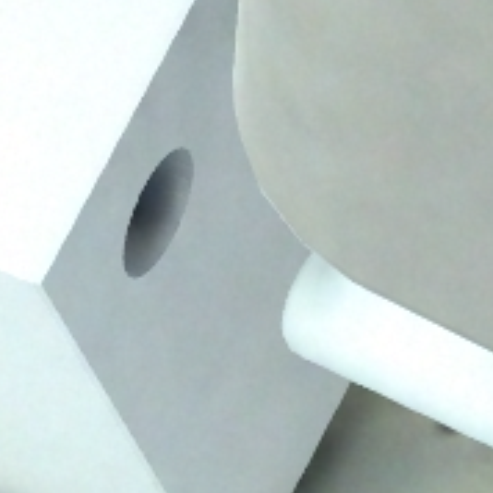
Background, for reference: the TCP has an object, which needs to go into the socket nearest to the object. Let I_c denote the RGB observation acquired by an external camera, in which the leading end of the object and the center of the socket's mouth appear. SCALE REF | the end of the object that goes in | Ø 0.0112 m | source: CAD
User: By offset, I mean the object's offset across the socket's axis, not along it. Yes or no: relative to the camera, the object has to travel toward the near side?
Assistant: No
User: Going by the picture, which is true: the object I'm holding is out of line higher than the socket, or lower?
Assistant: lower
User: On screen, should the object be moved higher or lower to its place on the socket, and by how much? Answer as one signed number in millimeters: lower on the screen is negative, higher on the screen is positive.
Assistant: +1.4 mm
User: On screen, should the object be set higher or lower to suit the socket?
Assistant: higher
